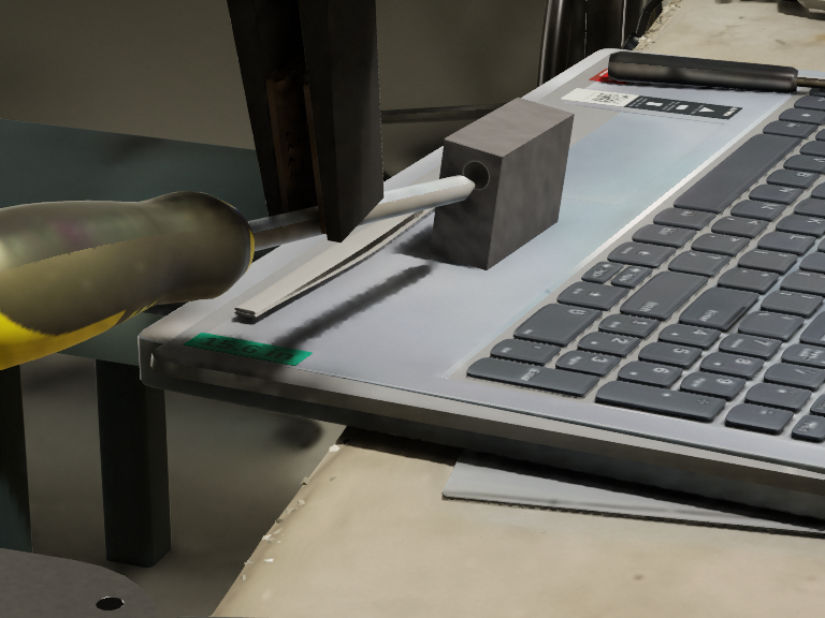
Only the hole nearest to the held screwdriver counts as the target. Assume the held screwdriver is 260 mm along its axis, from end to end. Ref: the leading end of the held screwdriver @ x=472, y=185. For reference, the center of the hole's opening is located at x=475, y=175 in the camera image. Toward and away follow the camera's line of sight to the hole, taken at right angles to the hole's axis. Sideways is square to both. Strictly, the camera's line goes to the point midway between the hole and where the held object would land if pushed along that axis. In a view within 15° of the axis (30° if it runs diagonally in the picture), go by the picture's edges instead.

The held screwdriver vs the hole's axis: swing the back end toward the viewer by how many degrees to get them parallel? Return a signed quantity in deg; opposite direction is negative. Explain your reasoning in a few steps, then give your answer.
Leading end at x=472, y=185
50 mm back along its center line: x=396, y=202
If it were straight, that would be at x=393, y=233
The difference has a component of 16.9 px toward the viewer
At about 2.86 px/mm, that's 16.9 / 2.86 = 5.9 mm
Its back end leans asin(5.9 / 50) = 7° that way, so its leading end points away from the viewer
=> -7
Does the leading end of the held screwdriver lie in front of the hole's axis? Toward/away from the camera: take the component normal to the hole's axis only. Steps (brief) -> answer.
Leading end at x=472, y=185, hole at x=475, y=175
Gap along the axis ≈ 2.0 mm
Pushed straight in, it lands at x=475, y=183
Its miss has a component of 4.6 px away from the viewer
Scale that way ≈ 2.75 px/mm
Offset = 4.6 / 2.75 = 1.7 mm
=> No
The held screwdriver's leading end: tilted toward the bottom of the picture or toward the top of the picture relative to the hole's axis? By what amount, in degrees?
8° down
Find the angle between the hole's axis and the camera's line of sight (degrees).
32
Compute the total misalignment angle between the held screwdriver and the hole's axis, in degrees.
11
